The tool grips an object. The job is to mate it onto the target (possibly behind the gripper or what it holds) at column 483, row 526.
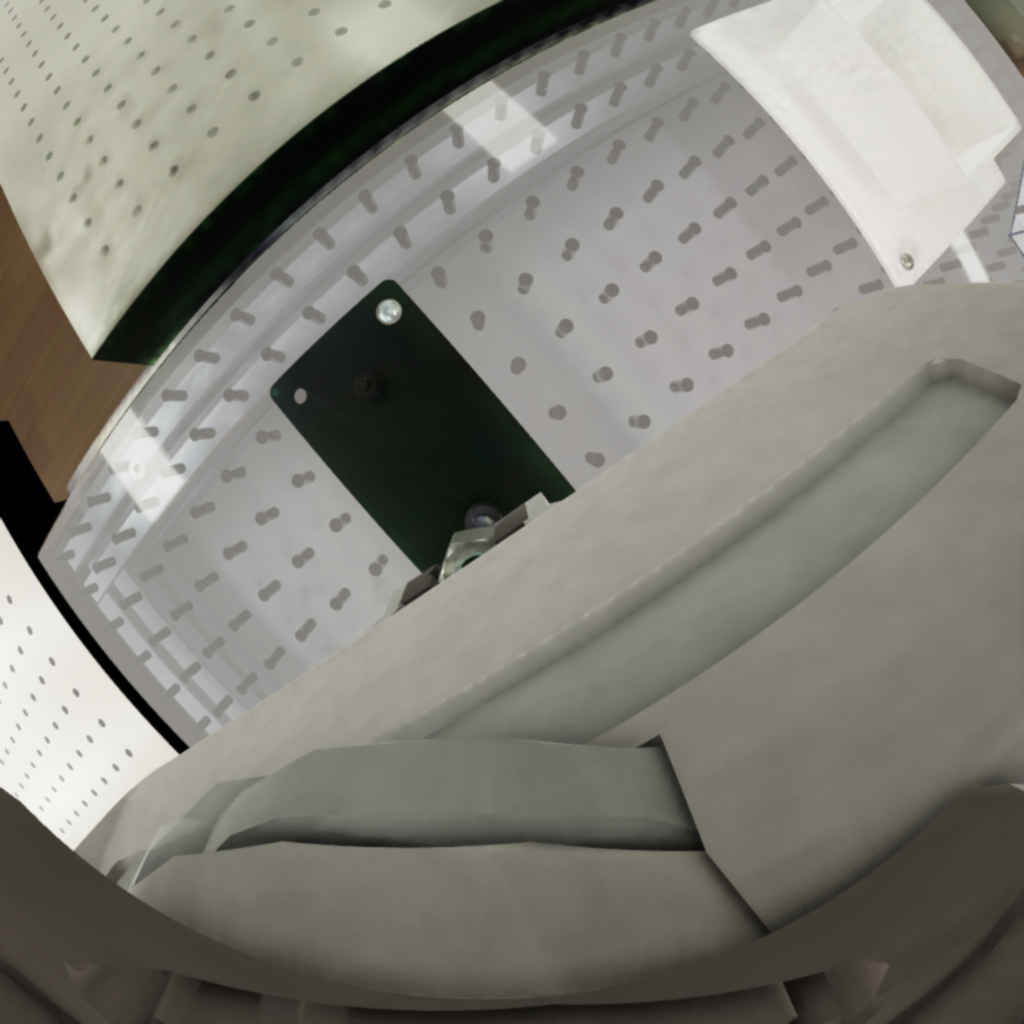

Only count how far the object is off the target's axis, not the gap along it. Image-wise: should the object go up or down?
Down
